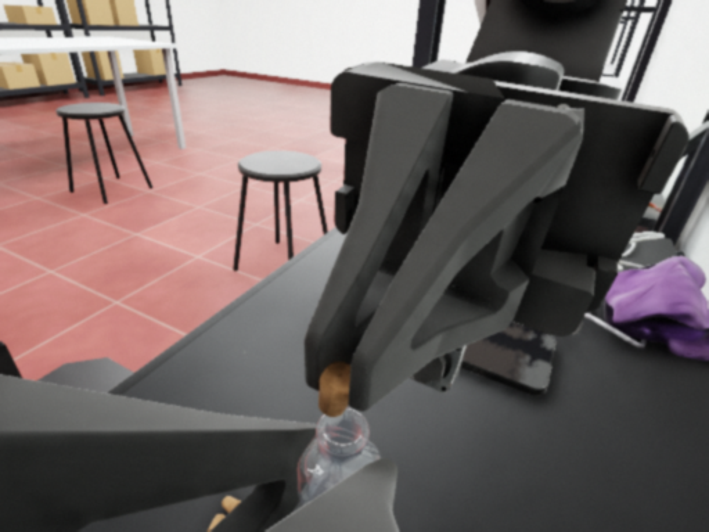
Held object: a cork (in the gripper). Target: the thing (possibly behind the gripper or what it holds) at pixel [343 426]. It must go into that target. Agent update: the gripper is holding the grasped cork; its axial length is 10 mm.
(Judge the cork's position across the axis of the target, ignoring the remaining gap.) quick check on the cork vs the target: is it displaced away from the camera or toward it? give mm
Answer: away from the camera, 3.6 mm
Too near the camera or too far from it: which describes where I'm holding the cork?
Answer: Too far from it.
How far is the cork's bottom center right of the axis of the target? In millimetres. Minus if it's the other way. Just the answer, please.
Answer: -2.7
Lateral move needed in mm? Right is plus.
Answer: 2.7 mm
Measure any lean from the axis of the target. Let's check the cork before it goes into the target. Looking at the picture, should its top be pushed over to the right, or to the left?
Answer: Left
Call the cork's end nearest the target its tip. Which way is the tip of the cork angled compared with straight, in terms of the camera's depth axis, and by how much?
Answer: Away from the camera, 4°
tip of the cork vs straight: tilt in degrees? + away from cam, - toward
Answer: +4°
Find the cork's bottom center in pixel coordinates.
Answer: (330, 407)
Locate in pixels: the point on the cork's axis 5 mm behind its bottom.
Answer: (336, 391)
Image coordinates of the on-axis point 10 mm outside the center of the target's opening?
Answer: (345, 390)
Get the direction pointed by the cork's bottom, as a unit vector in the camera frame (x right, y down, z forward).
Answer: [-0.26, 0.79, 0.56]
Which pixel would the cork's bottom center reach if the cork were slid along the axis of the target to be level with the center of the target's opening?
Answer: (330, 411)
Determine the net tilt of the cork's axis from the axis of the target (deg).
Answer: 13
